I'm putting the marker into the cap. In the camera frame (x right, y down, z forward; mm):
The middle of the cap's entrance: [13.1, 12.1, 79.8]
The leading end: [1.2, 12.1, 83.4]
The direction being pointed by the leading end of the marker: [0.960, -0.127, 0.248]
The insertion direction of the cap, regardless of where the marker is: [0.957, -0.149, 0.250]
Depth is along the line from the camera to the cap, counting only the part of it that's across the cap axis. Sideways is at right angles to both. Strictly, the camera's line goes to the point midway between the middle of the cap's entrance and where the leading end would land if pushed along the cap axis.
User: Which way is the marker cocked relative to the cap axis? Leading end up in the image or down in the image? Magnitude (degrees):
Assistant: down, 1°

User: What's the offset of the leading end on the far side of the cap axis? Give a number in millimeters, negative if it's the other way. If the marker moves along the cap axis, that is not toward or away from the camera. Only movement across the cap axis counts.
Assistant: 6.1

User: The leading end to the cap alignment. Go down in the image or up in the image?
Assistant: down
